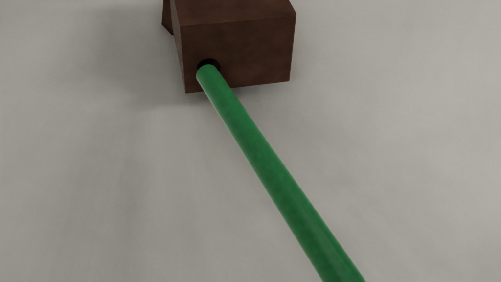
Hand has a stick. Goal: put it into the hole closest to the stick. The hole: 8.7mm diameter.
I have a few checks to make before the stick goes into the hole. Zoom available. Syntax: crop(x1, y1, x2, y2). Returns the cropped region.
crop(140, 0, 270, 130)
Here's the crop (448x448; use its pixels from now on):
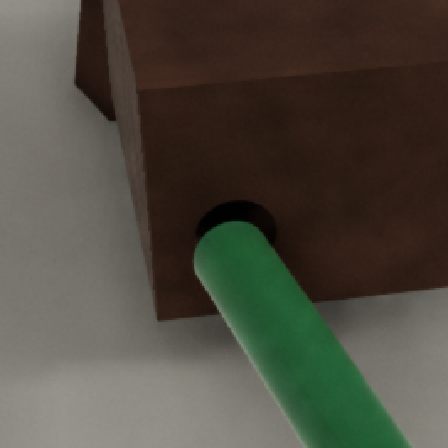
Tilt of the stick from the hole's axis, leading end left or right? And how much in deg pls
11 degrees left
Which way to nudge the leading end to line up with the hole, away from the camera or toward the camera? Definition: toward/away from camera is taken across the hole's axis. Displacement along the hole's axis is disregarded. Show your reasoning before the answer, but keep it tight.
Leading end at [230, 255], hole at [236, 234]
Gap along the axis ≈ 8.1 mm
Pushed straight in, it lands at [218, 209]
Its miss has a component of 28.8 px toward the camera
Scale that way ≈ 7.86 px/mm
Offset = 28.8 / 7.86 = 3.7 mm
Answer: Away
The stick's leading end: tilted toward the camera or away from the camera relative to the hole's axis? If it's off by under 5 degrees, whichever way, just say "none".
none
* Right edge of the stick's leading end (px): [266, 242]
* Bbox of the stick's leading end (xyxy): [193, 221, 267, 289]
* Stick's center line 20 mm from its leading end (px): [301, 361]
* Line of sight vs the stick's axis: 35 degrees
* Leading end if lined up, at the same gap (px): [248, 281]
